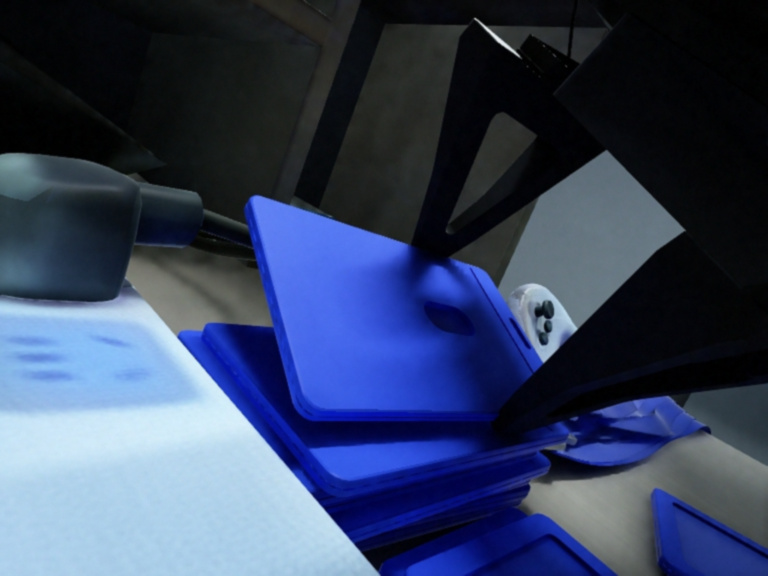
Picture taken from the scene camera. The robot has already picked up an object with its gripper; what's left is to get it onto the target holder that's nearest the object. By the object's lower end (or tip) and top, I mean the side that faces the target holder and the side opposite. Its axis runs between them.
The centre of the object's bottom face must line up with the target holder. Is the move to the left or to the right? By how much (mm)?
3.7 mm right
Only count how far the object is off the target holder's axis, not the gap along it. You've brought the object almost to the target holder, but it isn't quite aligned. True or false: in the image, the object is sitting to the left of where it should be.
True
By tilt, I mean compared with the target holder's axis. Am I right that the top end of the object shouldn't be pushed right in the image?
Yes
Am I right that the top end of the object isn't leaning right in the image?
No
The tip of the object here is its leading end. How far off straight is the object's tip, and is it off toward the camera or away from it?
18°, away from the camera
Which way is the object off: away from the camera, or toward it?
away
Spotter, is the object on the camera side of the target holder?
No
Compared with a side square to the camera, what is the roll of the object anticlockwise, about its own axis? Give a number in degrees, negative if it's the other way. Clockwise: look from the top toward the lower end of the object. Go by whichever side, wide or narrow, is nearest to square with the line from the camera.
-35
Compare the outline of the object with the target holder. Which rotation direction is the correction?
Counterclockwise
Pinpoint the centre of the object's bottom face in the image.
(420, 323)
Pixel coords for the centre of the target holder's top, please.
(407, 382)
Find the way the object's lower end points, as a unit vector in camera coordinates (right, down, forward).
[-0.59, 0.64, 0.49]
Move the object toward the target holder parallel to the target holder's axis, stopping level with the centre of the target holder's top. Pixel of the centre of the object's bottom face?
(398, 374)
